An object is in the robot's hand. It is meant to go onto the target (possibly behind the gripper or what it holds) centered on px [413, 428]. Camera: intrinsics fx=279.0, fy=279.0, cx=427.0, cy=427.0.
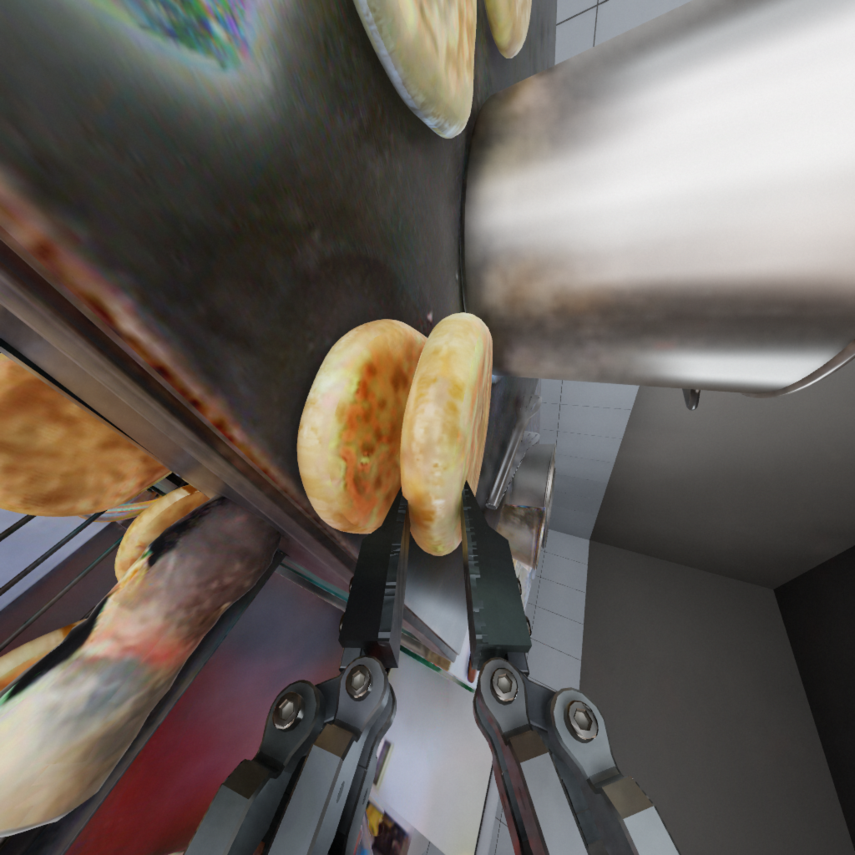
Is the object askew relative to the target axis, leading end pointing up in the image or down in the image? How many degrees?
1° down

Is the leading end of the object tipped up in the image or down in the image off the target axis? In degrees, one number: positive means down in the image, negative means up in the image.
1

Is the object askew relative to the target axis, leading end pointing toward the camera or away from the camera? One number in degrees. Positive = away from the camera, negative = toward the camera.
-12

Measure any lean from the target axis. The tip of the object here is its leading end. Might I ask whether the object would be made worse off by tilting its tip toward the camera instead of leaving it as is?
Yes

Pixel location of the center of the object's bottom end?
(435, 428)

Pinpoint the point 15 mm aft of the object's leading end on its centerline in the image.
(462, 432)

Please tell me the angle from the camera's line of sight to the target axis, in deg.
60

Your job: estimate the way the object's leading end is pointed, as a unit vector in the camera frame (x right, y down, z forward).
[-0.96, -0.12, 0.27]

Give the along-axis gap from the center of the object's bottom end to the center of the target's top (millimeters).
13.1

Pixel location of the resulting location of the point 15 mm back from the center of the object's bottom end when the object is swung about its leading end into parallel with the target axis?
(461, 432)

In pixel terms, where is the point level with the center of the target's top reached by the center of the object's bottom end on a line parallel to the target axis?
(414, 425)

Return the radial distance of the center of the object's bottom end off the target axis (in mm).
2.3
